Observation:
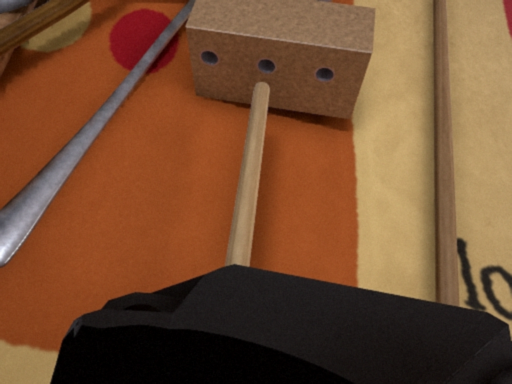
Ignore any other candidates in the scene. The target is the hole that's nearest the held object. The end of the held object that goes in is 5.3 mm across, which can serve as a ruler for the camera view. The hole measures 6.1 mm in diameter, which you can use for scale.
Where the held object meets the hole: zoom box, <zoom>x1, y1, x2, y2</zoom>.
<zoom>180, 0, 340, 160</zoom>
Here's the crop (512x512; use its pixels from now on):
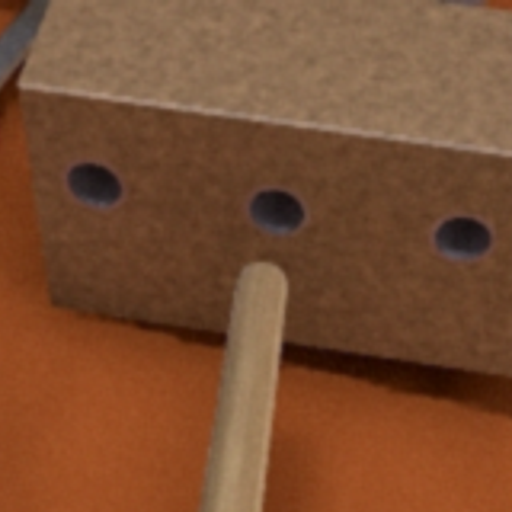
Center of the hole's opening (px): [276, 211]
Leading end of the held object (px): [263, 276]
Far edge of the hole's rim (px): [272, 231]
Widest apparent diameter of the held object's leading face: 51 px
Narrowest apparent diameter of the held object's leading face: 37 px
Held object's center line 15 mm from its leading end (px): [247, 387]
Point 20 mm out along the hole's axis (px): [244, 347]
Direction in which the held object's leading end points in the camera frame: [0.11, -0.85, 0.52]
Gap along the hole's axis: 14.3 mm
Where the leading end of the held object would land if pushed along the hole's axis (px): [286, 180]
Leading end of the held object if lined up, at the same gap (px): [253, 306]
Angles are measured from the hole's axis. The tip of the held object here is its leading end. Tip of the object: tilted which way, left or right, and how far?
4° to the left
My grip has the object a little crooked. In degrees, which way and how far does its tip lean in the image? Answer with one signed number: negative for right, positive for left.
4°
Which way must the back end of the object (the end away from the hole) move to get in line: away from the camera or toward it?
Away from the camera
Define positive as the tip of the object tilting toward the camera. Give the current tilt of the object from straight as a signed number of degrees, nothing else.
-2
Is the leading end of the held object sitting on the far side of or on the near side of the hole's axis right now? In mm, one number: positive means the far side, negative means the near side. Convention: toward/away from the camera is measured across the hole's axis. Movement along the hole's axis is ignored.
-4.7
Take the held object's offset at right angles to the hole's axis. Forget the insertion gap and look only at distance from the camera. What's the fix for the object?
Move it away from the camera.
